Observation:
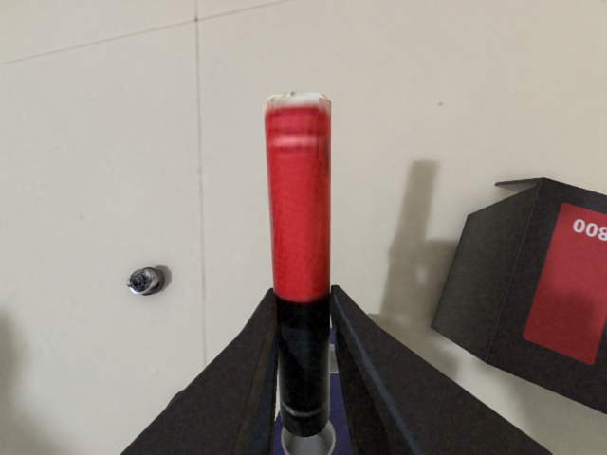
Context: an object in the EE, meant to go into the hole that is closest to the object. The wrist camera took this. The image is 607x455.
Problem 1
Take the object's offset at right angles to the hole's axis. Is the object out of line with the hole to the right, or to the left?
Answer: left

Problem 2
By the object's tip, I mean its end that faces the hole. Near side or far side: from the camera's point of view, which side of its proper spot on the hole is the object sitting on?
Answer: Near side

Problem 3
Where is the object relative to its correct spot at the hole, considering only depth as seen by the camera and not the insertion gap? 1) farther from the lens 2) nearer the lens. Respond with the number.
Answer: 2
